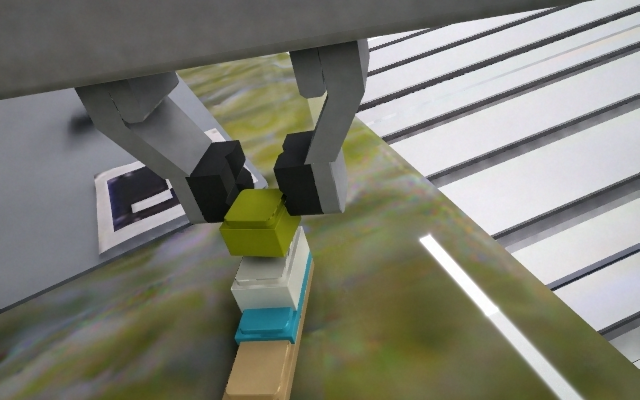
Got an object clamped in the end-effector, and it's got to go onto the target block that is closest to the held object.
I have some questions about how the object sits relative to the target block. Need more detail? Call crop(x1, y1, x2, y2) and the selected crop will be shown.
crop(200, 190, 320, 310)
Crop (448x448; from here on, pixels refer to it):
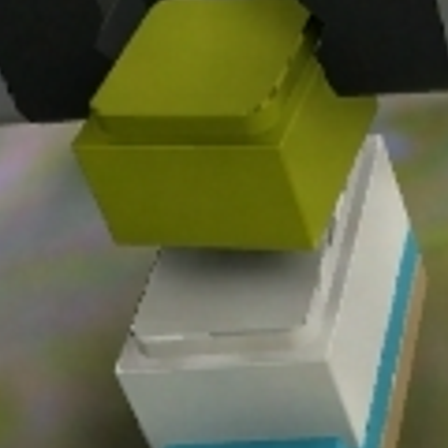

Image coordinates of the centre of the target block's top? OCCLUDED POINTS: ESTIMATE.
[248, 227]

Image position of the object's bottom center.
[251, 173]

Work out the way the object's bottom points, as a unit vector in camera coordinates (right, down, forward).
[0.21, 0.79, 0.57]

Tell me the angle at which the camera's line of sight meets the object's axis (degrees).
53

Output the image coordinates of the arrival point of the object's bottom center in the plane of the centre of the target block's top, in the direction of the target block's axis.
[263, 204]

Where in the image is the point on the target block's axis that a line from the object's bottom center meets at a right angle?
[235, 195]

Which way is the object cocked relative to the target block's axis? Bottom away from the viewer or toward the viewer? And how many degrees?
1° away

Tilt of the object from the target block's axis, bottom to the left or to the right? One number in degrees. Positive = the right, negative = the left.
-1

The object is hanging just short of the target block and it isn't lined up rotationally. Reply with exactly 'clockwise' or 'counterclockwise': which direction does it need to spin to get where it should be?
counterclockwise

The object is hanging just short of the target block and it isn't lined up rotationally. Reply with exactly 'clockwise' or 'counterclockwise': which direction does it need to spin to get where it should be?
counterclockwise

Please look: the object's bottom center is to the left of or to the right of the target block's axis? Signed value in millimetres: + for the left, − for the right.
-1.6

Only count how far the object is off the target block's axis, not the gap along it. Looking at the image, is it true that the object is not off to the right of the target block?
No

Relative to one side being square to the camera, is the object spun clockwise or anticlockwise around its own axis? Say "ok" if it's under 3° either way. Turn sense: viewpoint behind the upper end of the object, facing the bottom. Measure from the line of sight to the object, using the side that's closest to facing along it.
clockwise

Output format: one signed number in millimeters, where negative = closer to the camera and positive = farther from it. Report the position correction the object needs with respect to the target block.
-1.8

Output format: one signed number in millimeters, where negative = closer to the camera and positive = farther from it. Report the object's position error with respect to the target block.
1.8
